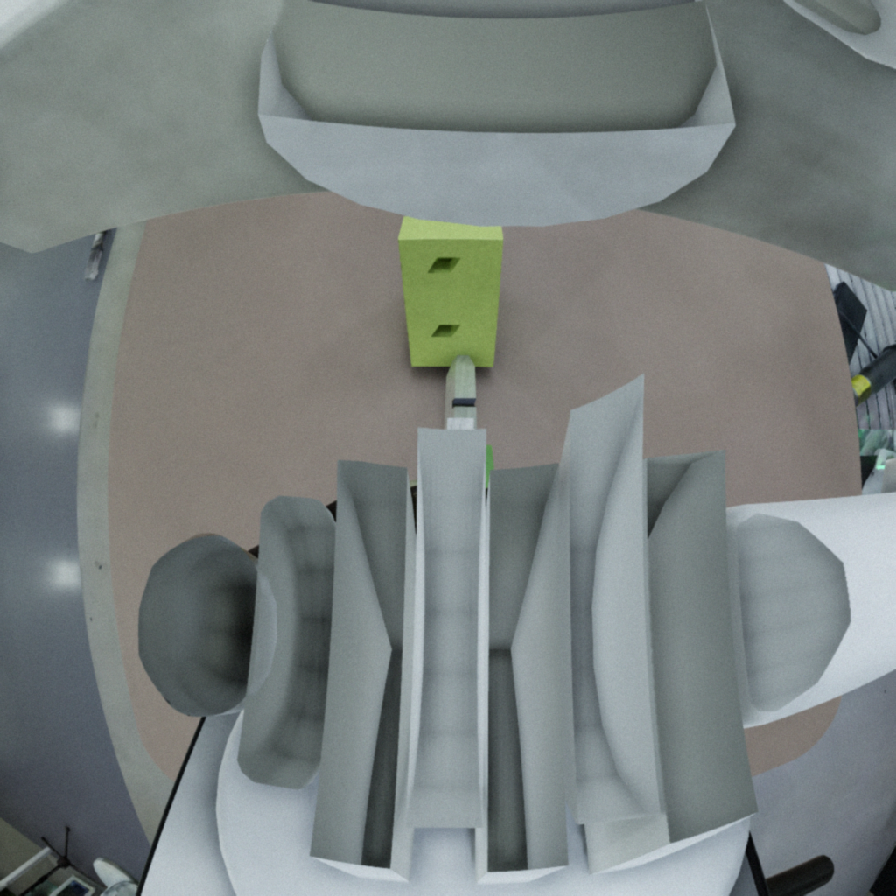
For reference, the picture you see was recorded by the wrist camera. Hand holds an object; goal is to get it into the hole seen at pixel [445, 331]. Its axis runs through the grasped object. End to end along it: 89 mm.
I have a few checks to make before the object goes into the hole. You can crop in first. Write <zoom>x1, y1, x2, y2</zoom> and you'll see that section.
<zoom>370, 280, 540, 450</zoom>
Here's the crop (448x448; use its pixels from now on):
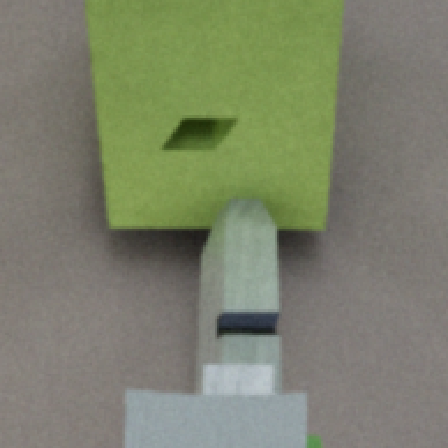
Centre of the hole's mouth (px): (199, 134)
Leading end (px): (239, 205)
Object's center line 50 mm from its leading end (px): (237, 373)
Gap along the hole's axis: 1 mm
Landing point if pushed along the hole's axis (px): (239, 203)
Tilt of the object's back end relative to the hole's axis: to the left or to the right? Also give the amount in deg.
0°
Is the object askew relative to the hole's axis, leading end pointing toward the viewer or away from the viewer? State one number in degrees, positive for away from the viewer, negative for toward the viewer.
+7
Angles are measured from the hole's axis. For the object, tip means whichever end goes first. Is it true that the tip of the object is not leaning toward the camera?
Yes
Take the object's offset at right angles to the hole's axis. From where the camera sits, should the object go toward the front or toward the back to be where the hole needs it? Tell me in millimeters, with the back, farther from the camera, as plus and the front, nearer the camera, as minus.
-19 mm
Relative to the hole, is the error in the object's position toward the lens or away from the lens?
Away from the lens
